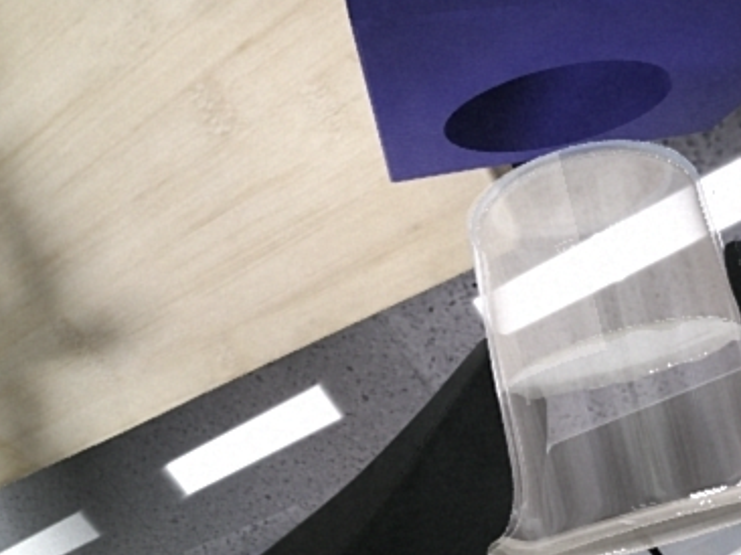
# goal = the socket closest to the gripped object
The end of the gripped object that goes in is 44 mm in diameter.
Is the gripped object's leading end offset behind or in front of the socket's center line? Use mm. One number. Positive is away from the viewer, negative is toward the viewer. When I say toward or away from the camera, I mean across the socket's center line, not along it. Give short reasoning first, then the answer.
Leading end at (581, 191), socket at (560, 112)
Gap along the axis ≈ 17.1 mm
Pushed straight in, it lands at (560, 106)
Its miss has a component of 6.0 px toward the viewer
Scale that way ≈ 1.7 px/mm
Offset = 6.0 / 1.7 = 3.5 mm
Answer: -3.5

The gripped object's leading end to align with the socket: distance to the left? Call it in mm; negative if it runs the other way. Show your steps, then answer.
Leading end at (581, 191), socket at (560, 112)
Gap along the axis ≈ 17.1 mm
Pushed straight in, it lands at (560, 106)
Its miss has a component of 1.6 px to the right
Scale that way ≈ 5.15 px/mm
Offset = 1.6 / 5.15 = 0.3 mm
Answer: +0.3

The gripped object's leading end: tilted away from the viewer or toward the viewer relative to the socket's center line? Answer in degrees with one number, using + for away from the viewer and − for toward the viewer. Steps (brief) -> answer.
If it were straight, the gripped object would be seen about 79° from end-on
It's seen about 65° from end-on
Its tail end leans 79 - 65 = 14° toward the viewer, so its leading end points away from the viewer
Answer: +14

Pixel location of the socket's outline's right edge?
(672, 85)

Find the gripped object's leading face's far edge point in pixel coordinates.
(591, 230)

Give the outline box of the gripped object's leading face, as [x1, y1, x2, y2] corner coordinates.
[475, 132, 683, 236]

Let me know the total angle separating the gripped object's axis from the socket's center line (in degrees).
14 degrees
